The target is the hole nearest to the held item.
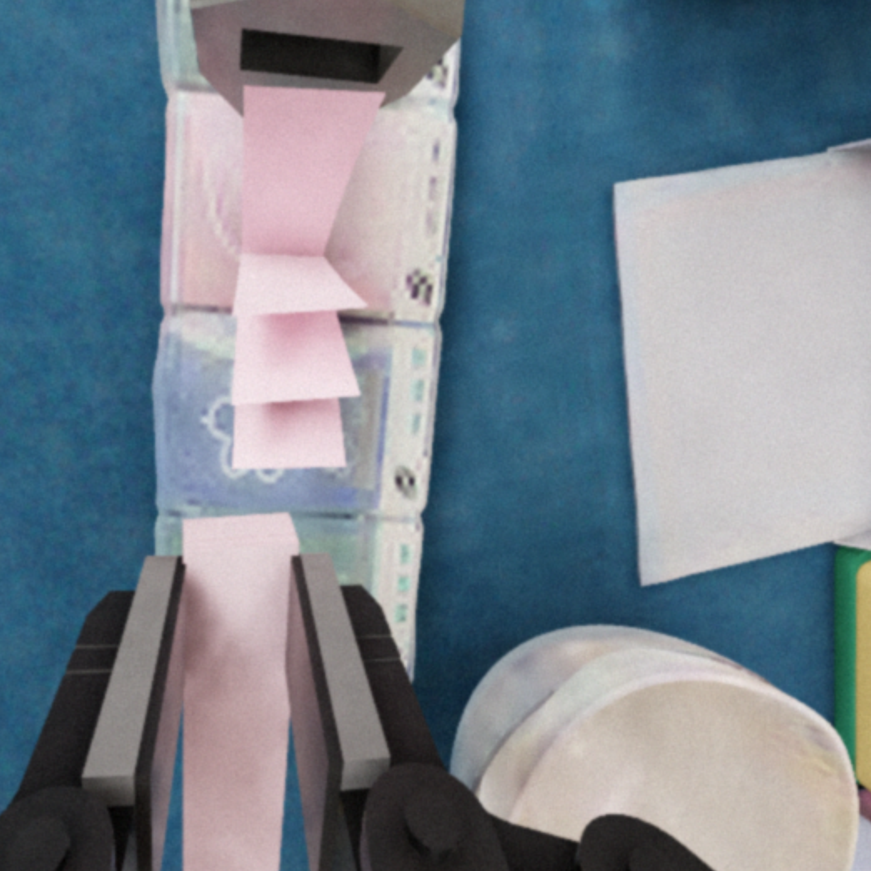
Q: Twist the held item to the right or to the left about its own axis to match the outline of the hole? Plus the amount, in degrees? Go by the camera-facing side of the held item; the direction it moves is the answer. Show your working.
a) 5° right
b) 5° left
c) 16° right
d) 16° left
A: Across its leading end, its midline runs from (183, 535) to (293, 527)
Matched to the hole, that would run from (183, 532) to (294, 530)
So it's rolled about 5° to the right
Answer: b

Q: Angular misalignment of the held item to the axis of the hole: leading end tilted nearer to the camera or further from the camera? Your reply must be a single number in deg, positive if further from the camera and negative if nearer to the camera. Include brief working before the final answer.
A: If it were straight, the held item would be seen about 116° from end-on
It's seen about 124° from end-on
Its rear end leans 124 - 116 = 8° further from the camera, so its leading end points nearer to the camera
Answer: -8

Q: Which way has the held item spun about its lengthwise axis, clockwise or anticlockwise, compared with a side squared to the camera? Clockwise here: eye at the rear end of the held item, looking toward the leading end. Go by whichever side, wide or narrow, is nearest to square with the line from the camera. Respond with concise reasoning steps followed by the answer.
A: Across its leading end, its midline runs from (183, 535) to (293, 527)
Square to the camera, that would run from (183, 531) to (294, 531)
So it's rolled about 7° clockwise
Answer: Clockwise

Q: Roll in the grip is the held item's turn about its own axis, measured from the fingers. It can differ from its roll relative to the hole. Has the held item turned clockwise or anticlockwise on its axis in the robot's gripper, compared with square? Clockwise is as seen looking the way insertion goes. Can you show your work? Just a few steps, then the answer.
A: Across its leading end, its midline runs from (183, 535) to (293, 527)
Square in the fingers, that would run from (183, 532) to (294, 530)
So it's rolled about 6° clockwise
Answer: Clockwise

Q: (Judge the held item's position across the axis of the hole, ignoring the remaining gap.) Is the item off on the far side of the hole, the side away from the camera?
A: Yes

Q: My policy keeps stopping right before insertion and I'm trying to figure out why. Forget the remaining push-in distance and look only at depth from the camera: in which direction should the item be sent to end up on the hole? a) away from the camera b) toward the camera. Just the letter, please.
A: b

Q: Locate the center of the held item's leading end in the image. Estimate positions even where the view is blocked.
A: (239, 531)

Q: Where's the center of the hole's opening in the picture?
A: (316, 59)

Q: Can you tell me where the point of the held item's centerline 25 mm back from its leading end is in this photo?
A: (235, 650)

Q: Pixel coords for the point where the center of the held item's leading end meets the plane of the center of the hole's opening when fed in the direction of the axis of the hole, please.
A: (256, 69)

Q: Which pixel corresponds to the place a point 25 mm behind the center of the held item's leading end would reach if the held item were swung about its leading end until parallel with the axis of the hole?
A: (234, 666)

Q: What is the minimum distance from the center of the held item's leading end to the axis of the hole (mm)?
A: 10.1
